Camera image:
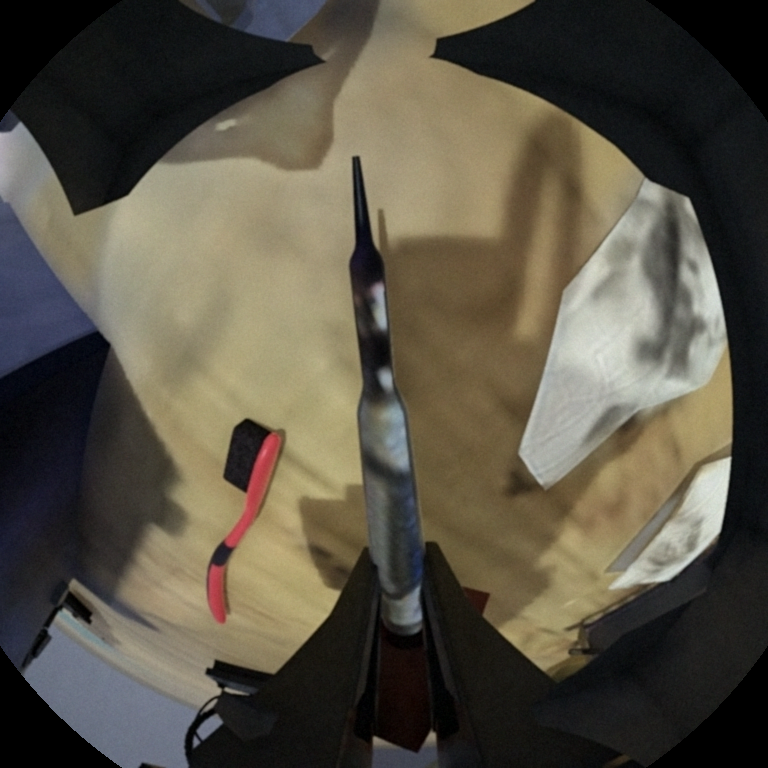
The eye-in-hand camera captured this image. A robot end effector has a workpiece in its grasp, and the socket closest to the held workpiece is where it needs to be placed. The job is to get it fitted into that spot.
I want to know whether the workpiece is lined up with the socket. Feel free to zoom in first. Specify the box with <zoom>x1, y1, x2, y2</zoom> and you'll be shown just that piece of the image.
<zoom>320, 510, 500, 690</zoom>
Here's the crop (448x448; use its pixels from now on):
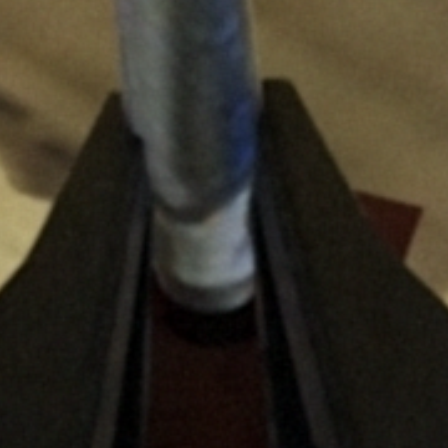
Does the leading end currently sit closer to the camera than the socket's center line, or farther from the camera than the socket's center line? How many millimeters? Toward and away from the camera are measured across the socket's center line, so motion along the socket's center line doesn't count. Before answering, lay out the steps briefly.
Leading end at (211, 267), socket at (217, 293)
Gap along the axis ≈ 1.1 mm
Pushed straight in, it lands at (211, 270)
Its miss has a component of 23.6 px farther from the camera
Scale that way ≈ 5.29 px/mm
Offset = 23.6 / 5.29 = 4.5 mm
Answer: farther, 4.5 mm
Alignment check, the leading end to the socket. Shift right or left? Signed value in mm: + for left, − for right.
-0.5
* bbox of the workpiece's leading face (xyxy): [157, 223, 265, 313]
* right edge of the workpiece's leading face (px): (264, 260)
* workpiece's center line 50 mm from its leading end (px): (191, 90)
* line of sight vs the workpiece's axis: 25 degrees
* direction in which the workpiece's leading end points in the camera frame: [0.09, 0.91, 0.39]
